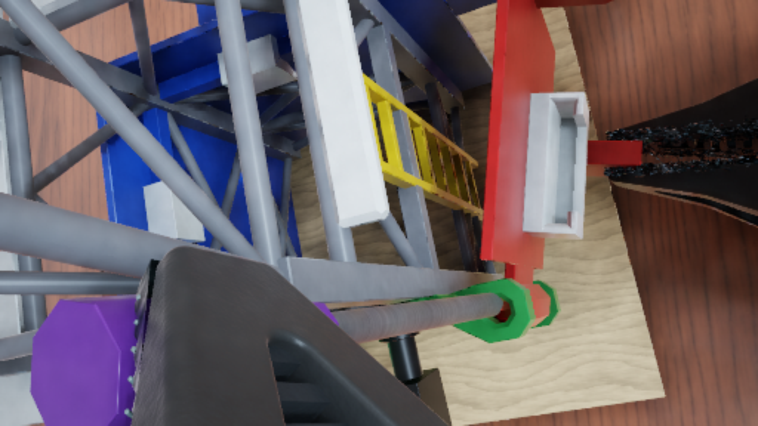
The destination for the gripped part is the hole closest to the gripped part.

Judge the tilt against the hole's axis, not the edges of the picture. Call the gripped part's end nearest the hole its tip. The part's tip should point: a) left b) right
a

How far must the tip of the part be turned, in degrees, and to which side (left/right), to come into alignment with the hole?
10 degrees, left

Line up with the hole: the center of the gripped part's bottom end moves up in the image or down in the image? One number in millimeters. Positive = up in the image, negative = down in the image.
-2.1

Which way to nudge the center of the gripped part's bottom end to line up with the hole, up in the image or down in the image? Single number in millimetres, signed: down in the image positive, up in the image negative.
2.1

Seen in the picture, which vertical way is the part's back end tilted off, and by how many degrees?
Down, 2°

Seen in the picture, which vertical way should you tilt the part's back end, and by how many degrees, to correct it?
Up, 2°

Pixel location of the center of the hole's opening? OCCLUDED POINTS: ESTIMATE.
(497, 310)

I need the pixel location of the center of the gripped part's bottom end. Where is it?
(499, 303)

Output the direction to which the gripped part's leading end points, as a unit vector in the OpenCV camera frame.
[0.52, 0.05, 0.85]

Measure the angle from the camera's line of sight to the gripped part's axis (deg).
22 deg

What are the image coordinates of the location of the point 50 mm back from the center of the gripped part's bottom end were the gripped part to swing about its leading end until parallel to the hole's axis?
(448, 309)

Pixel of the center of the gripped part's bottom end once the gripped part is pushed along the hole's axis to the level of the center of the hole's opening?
(501, 302)

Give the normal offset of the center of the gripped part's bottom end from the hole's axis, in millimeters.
2.5 mm
